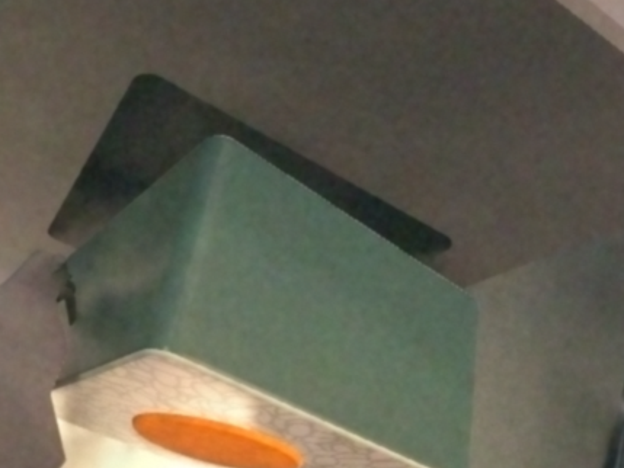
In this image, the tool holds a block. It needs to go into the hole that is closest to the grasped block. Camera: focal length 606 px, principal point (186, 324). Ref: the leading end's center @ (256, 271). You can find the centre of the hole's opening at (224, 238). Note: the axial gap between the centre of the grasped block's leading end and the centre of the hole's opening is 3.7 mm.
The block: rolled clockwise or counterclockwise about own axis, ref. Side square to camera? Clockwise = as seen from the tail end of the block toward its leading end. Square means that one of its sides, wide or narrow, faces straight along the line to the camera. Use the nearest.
clockwise

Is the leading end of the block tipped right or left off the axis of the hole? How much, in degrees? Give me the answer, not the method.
0°

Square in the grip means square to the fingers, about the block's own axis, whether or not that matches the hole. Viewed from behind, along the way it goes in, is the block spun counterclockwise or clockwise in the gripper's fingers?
counterclockwise

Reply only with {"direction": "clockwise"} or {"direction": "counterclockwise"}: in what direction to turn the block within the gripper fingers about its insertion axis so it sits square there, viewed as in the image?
{"direction": "clockwise"}

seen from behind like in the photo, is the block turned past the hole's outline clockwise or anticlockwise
clockwise

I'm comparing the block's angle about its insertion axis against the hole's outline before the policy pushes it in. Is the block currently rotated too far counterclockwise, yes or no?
No.

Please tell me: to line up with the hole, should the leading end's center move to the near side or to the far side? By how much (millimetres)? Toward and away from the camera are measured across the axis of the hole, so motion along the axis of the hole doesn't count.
far side, 0.4 mm

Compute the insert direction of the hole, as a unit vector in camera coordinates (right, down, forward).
[0.24, -0.89, 0.38]

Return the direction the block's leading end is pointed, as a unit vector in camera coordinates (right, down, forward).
[0.24, -0.89, 0.38]

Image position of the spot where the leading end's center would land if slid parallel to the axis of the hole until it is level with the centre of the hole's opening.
(261, 245)
